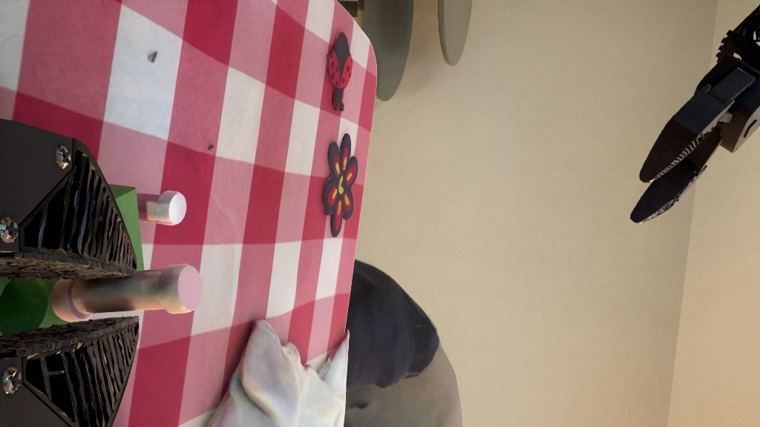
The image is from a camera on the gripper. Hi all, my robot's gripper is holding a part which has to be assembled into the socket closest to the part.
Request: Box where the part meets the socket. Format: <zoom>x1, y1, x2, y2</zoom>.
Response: <zoom>0, 80, 310, 390</zoom>
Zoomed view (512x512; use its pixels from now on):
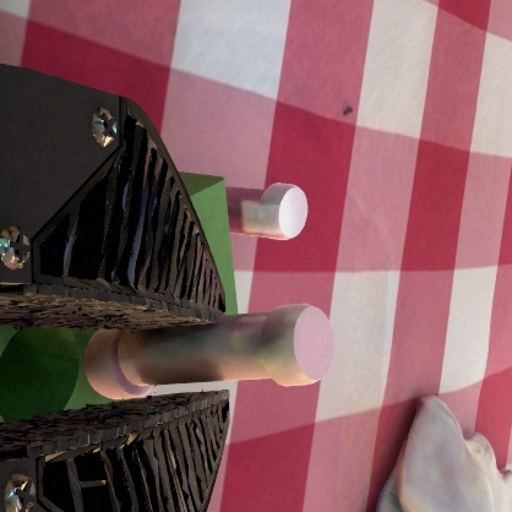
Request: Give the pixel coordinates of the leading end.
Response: (109,361)
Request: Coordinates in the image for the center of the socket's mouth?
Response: (38,374)
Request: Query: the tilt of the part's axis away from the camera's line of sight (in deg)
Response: 48°
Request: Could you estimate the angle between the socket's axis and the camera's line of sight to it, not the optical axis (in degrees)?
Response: 50°
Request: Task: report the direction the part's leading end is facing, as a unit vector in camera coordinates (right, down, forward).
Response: [-0.95, 0.10, 0.31]
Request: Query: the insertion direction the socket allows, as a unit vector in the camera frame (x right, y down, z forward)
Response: [-0.96, -0.12, 0.26]
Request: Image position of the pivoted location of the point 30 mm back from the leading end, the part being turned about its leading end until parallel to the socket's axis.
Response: (268,389)
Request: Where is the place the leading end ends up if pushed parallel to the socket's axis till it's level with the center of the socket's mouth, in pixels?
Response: (89,358)
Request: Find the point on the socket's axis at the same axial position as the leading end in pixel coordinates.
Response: (58,378)
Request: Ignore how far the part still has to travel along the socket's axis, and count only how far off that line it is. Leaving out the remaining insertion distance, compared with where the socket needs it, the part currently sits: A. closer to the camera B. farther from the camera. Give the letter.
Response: B
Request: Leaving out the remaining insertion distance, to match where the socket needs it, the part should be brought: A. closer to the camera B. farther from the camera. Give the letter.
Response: A
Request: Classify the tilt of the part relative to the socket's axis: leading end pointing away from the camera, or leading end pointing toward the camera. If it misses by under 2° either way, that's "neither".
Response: away
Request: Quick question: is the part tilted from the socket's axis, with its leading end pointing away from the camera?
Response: yes
